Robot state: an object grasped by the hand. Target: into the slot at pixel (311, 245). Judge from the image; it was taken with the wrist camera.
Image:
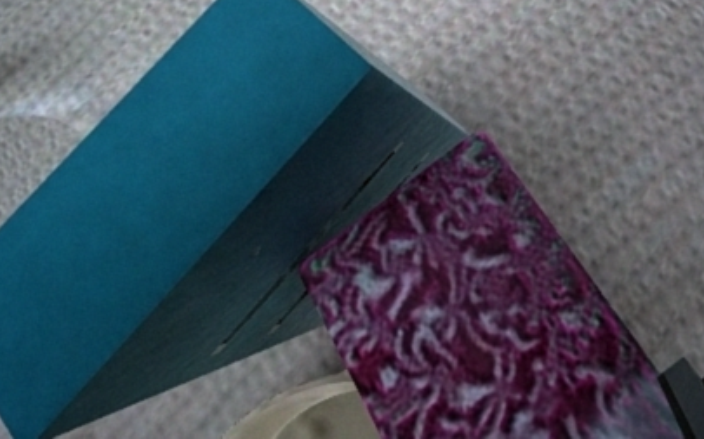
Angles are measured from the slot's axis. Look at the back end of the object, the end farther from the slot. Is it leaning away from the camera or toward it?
Toward it
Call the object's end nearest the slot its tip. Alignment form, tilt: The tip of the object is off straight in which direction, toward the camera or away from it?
The tip is off straight by 1.7° away from the camera.
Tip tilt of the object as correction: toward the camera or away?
As correction, the tip should be tilted 1.7° toward the camera.
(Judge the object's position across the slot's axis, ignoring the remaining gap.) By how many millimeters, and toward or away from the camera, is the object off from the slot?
3.1 mm toward the camera.
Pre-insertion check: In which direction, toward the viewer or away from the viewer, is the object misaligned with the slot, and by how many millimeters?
Toward the viewer, 3.1 mm
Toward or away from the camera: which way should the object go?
Away from the camera
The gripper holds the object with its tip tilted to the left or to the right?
The tip is tilted to the right.
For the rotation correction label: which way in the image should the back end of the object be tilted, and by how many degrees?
Right, 13.5°
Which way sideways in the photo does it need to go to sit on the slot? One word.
left
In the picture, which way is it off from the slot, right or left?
right
